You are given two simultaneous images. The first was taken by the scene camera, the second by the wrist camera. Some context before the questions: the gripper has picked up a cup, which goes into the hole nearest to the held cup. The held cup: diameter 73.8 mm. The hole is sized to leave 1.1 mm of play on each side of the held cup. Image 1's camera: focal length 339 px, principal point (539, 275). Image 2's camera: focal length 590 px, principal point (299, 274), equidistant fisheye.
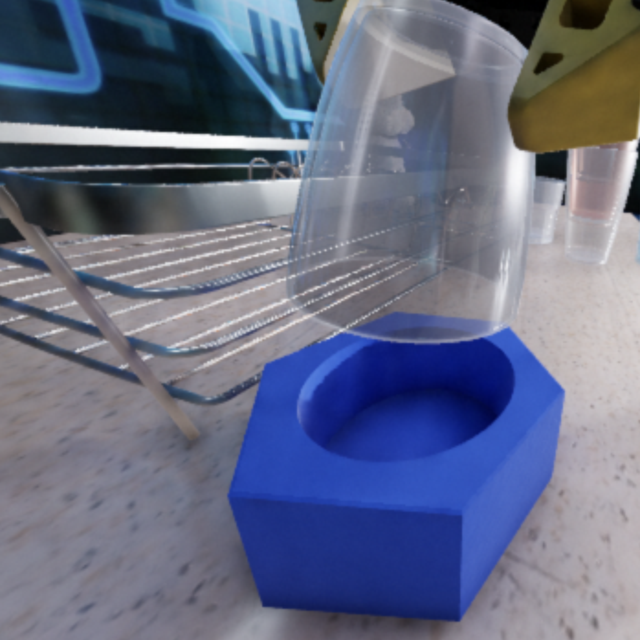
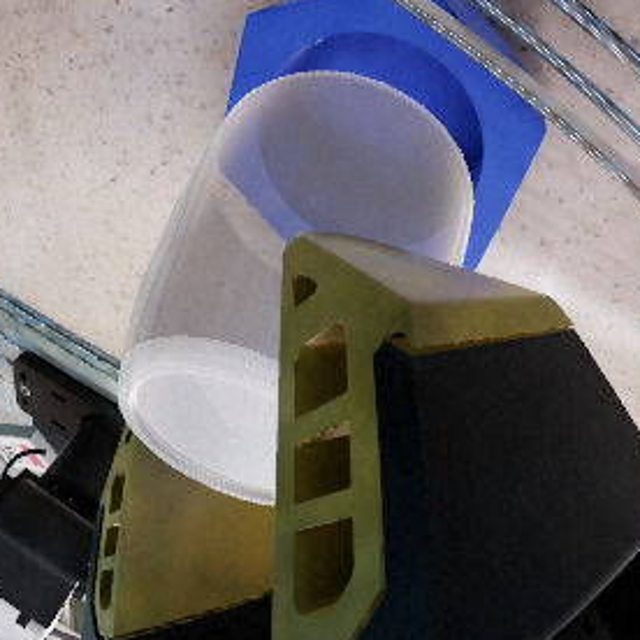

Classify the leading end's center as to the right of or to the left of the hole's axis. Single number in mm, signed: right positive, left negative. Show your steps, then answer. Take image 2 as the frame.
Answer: Leading end at (337, 195), hole at (366, 147)
Gap along the axis ≈ 35.6 mm
Pushed straight in, it lands at (368, 149)
Its miss has a component of 2.7 px right
Scale that way ≈ 3.02 px/mm
Offset = 2.7 / 3.02 = 0.9 mm
Answer: 0.9
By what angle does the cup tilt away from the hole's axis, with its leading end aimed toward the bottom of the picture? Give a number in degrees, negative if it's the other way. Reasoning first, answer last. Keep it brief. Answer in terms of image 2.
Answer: Leading end at (337, 195)
50 mm back along its center line: (280, 328)
If it were straight, that would be at (267, 300)
The difference has a component of 27.3 px toward the bottom of the picture
At about 3.76 px/mm, that's 27.3 / 3.76 = 7.3 mm
Its tail end leans asin(7.3 / 50) = 8° that way, so its leading end points toward the top of the picture
Answer: -8
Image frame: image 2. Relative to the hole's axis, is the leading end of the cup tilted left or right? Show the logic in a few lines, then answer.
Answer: Leading end at (337, 195)
50 mm back along its center line: (280, 328)
If it were straight, that would be at (267, 300)
The difference has a component of 11.4 px right
At about 4.55 px/mm, that's 11.4 / 4.55 = 2.5 mm
Its tail end leans asin(2.5 / 50) = 3° that way, so its leading end points left
Answer: left
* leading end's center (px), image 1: (415, 291)
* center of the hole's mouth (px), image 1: (416, 376)
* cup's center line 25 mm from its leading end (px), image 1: (425, 222)
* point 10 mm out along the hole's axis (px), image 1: (416, 354)
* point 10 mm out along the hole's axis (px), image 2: (358, 158)
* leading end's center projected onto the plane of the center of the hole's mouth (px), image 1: (418, 374)
